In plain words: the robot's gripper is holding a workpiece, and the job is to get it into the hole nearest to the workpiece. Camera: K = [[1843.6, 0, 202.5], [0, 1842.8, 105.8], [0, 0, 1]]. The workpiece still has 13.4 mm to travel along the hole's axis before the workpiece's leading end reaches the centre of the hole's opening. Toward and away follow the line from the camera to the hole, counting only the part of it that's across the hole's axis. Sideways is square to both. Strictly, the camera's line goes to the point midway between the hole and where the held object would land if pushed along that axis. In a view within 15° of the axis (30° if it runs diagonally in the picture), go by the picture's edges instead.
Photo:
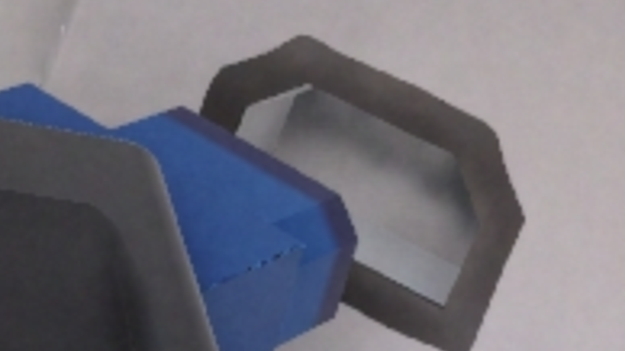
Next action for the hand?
Tilt the workpiece's back end 19 degrees towards the camera, pivoting on its leading end. Move the workpiece 2 mm down in the image and 2 mm towards the camera. Then push it straight in.
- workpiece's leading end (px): (245, 202)
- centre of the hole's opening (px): (350, 184)
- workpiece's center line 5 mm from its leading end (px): (194, 222)
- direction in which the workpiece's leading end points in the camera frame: [0.62, -0.21, 0.76]
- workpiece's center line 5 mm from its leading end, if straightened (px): (216, 213)
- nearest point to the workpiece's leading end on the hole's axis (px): (287, 211)
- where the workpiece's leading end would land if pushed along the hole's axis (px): (312, 175)
